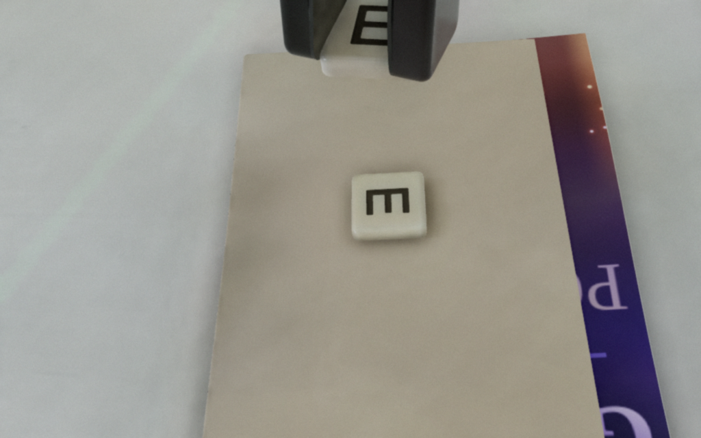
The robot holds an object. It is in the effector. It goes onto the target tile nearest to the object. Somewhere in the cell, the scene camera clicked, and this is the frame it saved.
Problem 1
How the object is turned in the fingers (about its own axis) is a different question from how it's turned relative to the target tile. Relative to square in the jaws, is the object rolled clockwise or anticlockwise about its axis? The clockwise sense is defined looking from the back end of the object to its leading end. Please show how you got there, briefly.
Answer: Across its leading end, its midline runs from [329, 42] to [424, 47]
Square in the fingers, that would run from [332, 36] to [422, 53]
So it's rolled about 10° anticlockwise
Final answer: anticlockwise
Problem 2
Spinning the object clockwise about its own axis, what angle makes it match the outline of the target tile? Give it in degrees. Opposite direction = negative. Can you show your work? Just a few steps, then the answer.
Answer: Across its leading end, its midline runs from [329, 42] to [424, 47]
Matched to the target tile, that would run from [329, 47] to [424, 41]
So it's rolled about 10° clockwise
Final answer: -10
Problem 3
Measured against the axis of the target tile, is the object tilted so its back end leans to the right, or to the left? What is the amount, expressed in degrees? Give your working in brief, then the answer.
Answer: Leading end at [376, 44]
10 mm back along its center line: [373, 5]
If it were straight, that would be at [373, 5]
The difference has a component of 0.3 px to the left
At about 5.25 px/mm, that's 0.3 / 5.25 = 0.1 mm
Its back end leans asin(0.1 / 10) = 1° that way, so its leading end points to the right
Final answer: left, 1°
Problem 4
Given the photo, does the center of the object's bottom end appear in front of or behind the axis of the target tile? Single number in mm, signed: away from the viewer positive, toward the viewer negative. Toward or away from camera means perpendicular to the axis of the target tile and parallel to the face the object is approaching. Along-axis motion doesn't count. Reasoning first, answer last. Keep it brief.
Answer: Leading end at [376, 44], target tile at [388, 200]
Gap along the axis ≈ 58.7 mm
Pushed straight on, it lands at [391, 212]
Its miss has a component of 12.3 px toward the viewer
Scale that way ≈ 3.13 px/mm
Offset = 12.3 / 3.13 = 3.9 mm
Final answer: -3.9
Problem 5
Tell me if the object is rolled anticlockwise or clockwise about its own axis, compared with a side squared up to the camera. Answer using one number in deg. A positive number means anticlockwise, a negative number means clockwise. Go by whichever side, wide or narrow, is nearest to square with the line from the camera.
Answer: -13
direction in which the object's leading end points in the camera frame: [0.10, 0.56, 0.82]
